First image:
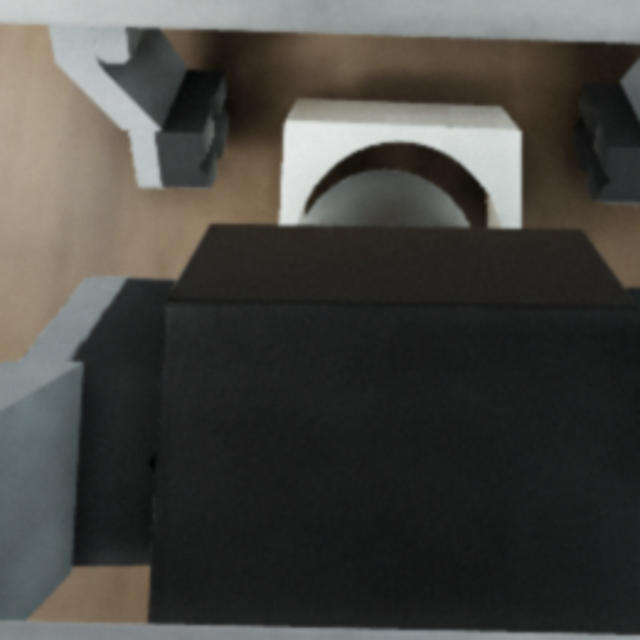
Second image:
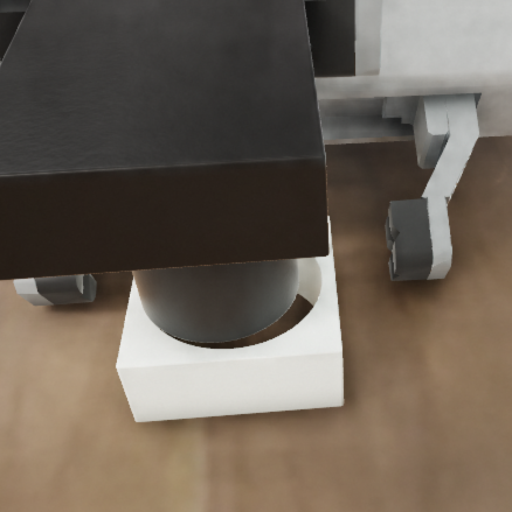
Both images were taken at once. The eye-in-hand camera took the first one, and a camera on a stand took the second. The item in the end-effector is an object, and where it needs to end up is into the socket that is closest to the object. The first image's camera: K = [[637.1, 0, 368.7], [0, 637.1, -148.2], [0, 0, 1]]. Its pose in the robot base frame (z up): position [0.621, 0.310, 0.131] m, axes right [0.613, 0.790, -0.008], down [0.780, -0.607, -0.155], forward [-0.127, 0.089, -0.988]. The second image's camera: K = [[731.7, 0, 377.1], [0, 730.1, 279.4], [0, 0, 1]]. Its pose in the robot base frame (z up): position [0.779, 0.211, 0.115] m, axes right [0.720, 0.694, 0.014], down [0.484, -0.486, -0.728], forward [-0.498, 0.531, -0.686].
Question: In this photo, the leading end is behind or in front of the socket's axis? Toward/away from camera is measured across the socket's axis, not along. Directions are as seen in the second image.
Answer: In front

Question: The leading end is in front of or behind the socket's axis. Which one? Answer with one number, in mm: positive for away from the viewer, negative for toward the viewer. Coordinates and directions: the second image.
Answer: -1.6

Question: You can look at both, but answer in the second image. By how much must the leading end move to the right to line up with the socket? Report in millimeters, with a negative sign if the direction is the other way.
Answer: 3.0

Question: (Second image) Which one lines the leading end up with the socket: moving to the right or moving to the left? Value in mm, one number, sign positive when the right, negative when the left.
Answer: 3.0

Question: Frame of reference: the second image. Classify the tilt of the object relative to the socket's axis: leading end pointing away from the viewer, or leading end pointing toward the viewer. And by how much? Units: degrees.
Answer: Away, 1°

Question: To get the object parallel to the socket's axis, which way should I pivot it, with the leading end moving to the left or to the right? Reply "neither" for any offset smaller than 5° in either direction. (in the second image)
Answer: neither
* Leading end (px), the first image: (385, 267)
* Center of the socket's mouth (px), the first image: (399, 253)
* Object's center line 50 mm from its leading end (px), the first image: (394, 491)
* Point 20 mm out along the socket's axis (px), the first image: (404, 310)
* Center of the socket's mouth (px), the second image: (234, 282)
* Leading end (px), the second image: (221, 285)
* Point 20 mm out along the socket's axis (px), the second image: (223, 215)
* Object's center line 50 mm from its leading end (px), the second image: (185, 91)
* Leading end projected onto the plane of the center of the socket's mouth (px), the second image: (222, 289)
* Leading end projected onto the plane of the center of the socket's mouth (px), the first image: (385, 263)

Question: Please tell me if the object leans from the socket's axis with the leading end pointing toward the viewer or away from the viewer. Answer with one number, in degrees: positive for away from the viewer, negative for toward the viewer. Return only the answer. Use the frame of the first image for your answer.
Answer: -1
